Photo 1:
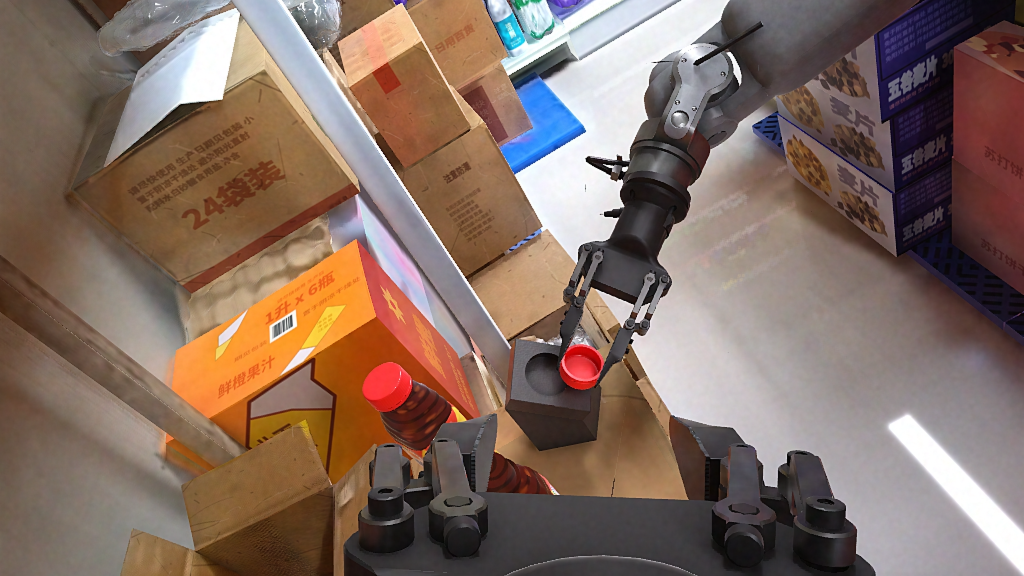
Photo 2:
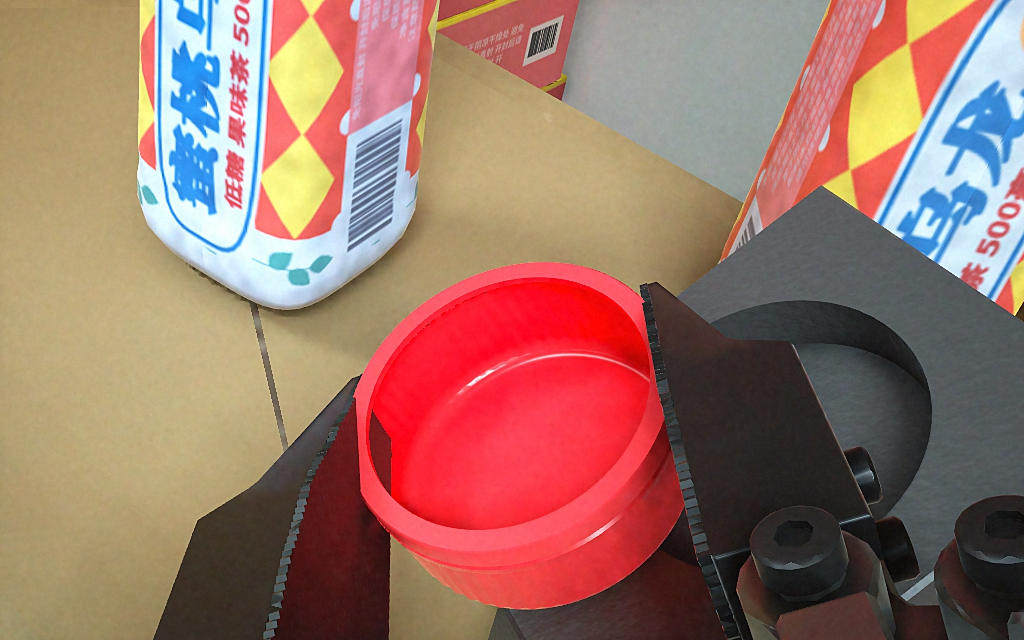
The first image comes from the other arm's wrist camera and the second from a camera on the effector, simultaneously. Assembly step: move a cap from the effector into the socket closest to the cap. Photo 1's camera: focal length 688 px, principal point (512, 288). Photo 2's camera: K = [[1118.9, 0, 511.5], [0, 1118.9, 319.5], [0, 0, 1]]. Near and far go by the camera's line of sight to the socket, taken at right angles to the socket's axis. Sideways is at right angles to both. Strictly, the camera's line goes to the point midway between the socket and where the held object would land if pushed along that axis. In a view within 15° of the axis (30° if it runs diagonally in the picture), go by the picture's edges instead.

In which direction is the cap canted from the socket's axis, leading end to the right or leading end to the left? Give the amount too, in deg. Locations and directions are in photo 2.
7 deg left
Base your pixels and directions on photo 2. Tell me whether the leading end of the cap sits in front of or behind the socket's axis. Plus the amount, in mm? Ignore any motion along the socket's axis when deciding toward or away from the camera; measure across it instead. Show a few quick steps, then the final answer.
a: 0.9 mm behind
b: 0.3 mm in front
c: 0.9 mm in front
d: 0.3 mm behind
Photo 2: leading end at (547, 470), socket at (763, 426)
Photo 1: leading end at (579, 372), socket at (547, 373)
Let g be the gap along the axis, d the offset away from photo 2's camera, and s the offset to the right in photo 2
s ≈ -26.6 mm
In photo 2 it looks 7.9 mm out along the axis: 0.62 g + 0.78 d + 0.11 s = 7.9
In photo 1 it looks 17.8 mm out along the axis: 0.43 g - 0.84 d - 0.34 s = 17.8
Solving: g = 18.6 mm, d = -0.9 mm
Final answer: c
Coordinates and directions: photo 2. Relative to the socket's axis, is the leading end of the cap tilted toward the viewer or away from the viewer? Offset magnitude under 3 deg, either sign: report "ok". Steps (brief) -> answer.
If it were straight, the cap would be seen about 43° from end-on
It's seen about 35° from end-on
Its rear end leans 43 - 35 = 8° toward the viewer, so its leading end points away from the viewer
Final answer: away
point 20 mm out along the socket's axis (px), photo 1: (552, 366)
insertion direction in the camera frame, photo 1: [-0.19, 0.47, 0.86]
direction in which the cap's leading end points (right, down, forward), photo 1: [-0.09, 0.60, 0.80]
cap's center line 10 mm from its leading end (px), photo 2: (523, 429)
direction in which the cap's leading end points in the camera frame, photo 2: [0.31, 0.60, 0.74]
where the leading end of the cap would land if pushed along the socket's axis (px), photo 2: (606, 540)
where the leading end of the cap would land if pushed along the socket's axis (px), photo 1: (574, 379)
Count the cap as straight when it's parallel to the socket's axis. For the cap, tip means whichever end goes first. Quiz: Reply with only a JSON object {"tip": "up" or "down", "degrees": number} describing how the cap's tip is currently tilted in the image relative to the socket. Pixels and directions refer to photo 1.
{"tip": "down", "degrees": 8}
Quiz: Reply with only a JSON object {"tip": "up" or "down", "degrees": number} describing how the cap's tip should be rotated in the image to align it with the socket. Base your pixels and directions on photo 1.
{"tip": "up", "degrees": 8}
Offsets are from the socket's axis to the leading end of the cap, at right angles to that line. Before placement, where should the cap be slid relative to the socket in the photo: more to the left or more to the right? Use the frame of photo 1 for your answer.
It should be slid more to the left.
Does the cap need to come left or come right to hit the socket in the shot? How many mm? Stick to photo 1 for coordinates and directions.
Left, 26.4 mm
